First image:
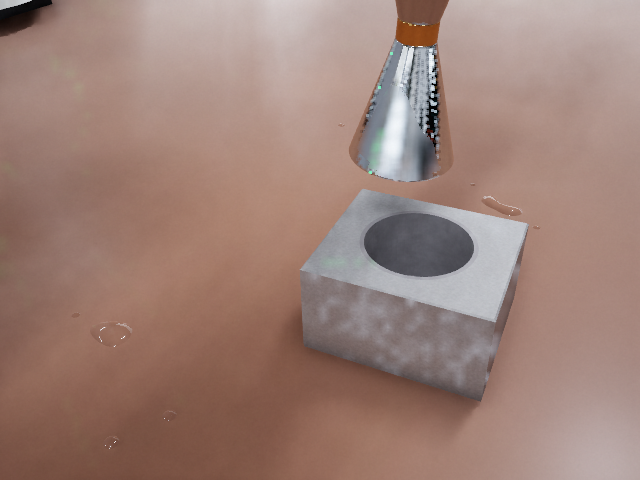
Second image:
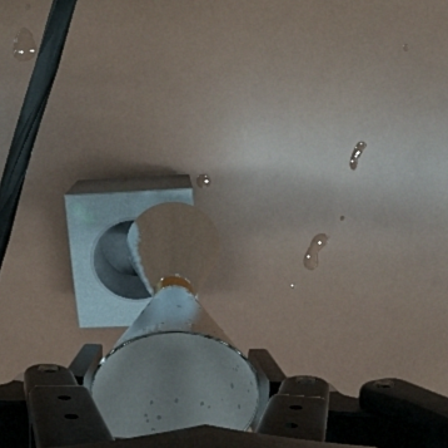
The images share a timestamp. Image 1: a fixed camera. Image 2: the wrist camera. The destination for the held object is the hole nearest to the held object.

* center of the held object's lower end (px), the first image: [400, 153]
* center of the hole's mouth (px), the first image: [418, 242]
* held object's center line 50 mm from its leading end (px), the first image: [416, 38]
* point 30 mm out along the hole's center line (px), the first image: [423, 180]
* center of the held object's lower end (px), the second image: [173, 246]
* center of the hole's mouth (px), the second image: [135, 260]
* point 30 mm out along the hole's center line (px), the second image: [132, 281]
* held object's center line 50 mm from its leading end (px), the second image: [173, 294]
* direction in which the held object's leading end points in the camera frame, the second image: [0.00, -0.20, 0.98]
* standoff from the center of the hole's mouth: 28.1 mm
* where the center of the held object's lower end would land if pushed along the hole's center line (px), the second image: [172, 229]
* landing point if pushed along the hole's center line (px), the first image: [397, 209]
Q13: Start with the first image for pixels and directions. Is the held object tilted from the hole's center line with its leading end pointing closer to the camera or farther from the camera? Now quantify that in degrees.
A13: farther, 2°
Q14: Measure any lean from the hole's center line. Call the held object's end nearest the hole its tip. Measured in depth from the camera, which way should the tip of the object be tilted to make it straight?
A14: Toward the camera
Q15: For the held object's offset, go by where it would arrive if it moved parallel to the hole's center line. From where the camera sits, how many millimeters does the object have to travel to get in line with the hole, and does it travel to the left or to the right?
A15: 9.9 mm, to the right
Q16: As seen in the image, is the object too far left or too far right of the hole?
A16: Too far left
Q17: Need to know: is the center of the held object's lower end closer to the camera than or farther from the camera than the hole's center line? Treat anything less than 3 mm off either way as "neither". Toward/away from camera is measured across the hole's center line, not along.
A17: farther
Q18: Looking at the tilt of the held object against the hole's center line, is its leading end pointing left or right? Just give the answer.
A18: left
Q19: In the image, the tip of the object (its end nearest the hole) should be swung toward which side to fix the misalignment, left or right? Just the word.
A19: right
